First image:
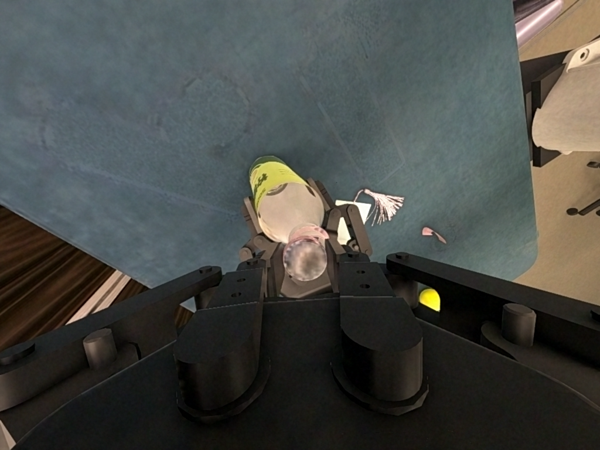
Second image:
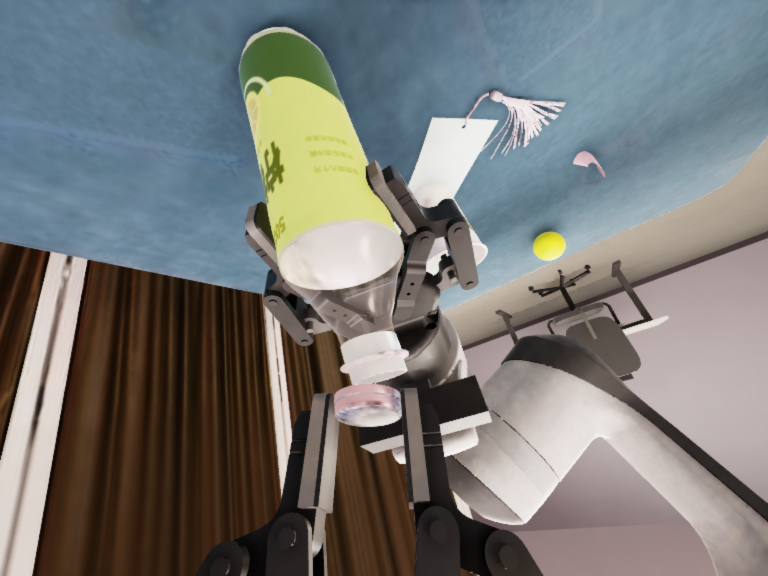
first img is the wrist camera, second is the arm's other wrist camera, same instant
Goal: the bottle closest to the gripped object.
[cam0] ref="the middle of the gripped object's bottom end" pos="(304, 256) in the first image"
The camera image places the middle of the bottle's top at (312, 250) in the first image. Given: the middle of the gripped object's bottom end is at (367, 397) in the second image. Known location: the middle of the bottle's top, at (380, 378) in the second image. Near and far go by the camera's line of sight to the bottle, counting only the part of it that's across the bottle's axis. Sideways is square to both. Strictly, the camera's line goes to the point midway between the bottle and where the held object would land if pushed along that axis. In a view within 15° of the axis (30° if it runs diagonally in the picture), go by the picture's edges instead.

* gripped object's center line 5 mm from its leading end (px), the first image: (304, 258)
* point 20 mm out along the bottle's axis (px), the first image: (320, 268)
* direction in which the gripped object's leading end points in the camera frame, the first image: [0.02, -0.17, 0.98]
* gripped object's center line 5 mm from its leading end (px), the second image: (367, 409)
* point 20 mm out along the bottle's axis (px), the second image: (392, 427)
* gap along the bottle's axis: 6 mm
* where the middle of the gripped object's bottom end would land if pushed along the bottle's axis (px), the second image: (364, 382)
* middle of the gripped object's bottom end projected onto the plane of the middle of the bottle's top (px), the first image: (302, 251)
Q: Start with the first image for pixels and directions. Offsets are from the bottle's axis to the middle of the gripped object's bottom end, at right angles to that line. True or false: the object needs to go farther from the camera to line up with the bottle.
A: True
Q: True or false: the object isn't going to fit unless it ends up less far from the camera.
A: False
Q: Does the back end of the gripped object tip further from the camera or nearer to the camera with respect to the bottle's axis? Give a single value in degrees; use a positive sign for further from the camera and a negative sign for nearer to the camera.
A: -20
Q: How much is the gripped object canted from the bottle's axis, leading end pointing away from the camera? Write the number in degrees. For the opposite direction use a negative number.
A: +20
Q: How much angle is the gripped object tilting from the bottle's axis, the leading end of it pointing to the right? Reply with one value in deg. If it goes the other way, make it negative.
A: +6
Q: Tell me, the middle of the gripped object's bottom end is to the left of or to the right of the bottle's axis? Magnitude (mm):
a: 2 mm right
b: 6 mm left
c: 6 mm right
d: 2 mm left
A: b
